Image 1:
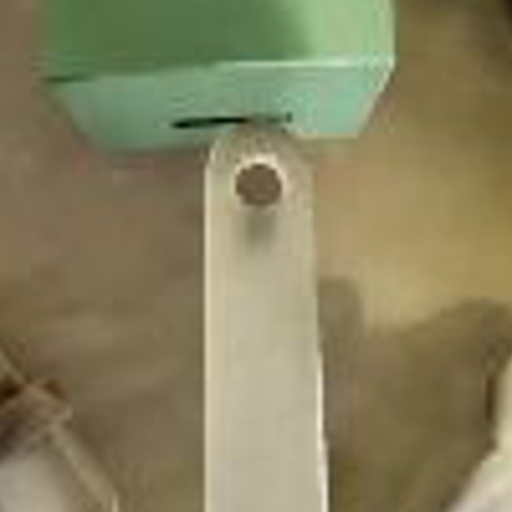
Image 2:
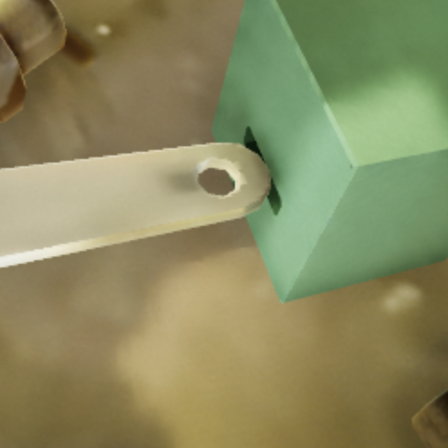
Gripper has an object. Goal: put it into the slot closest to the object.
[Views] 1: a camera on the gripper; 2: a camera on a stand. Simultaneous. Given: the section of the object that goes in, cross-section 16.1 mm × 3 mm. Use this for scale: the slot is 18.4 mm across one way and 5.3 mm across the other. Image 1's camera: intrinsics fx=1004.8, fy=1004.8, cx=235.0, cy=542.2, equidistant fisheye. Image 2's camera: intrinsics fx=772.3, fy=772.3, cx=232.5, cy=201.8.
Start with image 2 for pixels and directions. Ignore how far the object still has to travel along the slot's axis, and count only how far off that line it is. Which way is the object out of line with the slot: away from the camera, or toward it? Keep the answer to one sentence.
It is out of line toward the camera.

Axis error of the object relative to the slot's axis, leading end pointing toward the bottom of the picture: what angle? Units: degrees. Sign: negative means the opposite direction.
1

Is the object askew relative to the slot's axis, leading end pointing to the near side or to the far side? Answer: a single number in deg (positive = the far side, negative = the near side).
-1

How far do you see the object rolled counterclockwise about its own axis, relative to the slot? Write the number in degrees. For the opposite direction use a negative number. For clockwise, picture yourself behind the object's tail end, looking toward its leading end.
-1

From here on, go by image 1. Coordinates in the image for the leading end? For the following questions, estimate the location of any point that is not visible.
x=256, y=120

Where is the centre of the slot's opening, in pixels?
x=232, y=120

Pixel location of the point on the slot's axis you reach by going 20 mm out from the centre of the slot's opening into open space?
x=239, y=249

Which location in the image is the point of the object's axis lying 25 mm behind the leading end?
x=261, y=286

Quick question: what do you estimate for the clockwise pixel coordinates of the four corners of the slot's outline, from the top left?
x=170, y=120, x=294, y=114, x=293, y=121, x=173, y=128

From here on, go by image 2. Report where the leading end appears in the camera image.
x=268, y=173

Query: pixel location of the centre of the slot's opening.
x=261, y=170

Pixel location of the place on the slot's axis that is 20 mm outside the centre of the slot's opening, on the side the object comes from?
x=160, y=189

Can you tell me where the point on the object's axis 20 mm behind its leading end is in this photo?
x=161, y=190

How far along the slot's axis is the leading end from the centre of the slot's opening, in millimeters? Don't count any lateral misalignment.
1.1 mm

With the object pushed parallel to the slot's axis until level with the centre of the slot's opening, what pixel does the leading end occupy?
x=273, y=172

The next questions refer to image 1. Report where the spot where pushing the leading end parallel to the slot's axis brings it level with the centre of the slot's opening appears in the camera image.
x=256, y=113
